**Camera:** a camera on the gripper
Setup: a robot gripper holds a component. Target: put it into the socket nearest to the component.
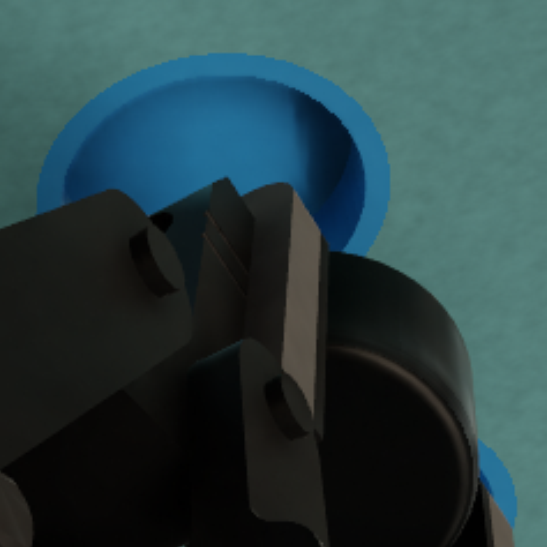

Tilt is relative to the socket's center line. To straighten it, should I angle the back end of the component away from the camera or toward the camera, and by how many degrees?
Away from the camera, 12.3 degrees

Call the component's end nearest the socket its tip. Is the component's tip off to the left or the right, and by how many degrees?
The right, 6.8°

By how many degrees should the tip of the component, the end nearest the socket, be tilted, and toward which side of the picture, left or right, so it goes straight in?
6.8° to the left

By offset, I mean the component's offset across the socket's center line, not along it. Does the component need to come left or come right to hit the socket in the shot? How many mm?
Left, 7 mm
